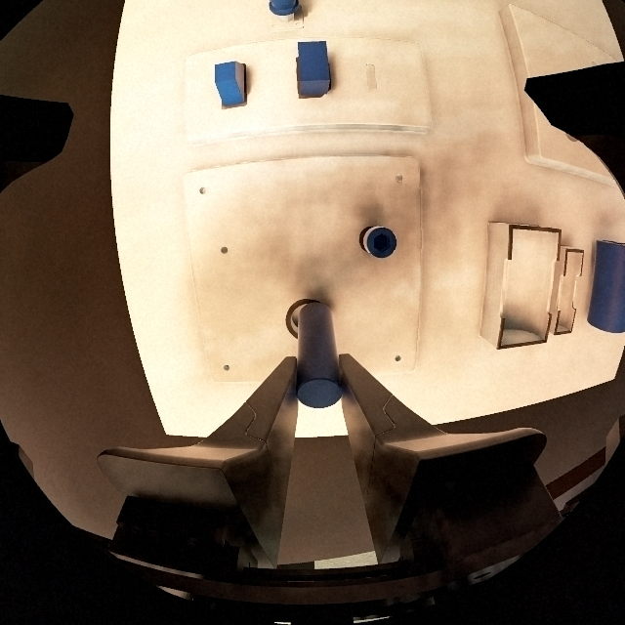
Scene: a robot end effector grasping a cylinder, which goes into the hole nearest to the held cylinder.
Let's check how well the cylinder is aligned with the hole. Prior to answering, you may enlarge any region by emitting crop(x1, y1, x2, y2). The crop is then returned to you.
crop(240, 270, 390, 420)
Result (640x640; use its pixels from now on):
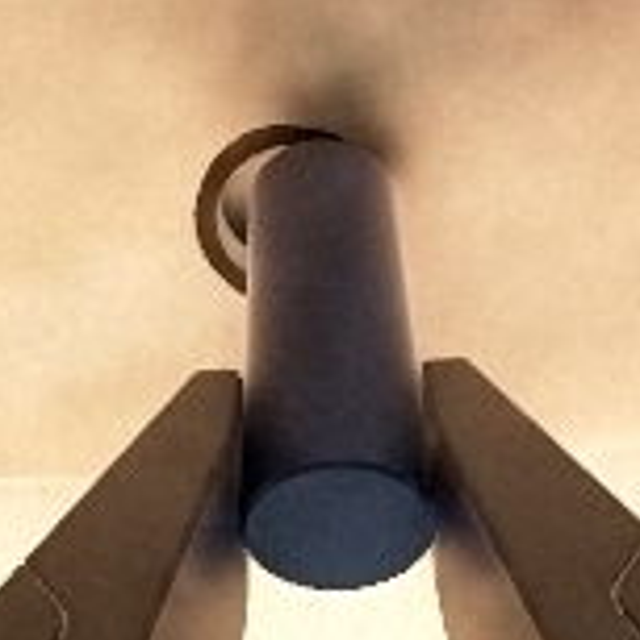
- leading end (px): (322, 199)
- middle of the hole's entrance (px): (292, 219)
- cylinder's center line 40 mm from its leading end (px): (335, 455)
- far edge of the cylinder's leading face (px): (323, 257)
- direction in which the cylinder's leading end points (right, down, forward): [-0.02, -0.54, 0.84]
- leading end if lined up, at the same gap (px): (292, 226)
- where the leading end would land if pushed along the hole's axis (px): (322, 192)
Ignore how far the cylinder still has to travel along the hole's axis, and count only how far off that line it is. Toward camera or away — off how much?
3 mm toward the camera.
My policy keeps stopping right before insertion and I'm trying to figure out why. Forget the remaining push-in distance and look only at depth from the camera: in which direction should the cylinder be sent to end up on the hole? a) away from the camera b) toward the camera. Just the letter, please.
a
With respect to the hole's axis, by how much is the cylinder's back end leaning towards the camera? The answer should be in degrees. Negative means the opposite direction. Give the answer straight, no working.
-15
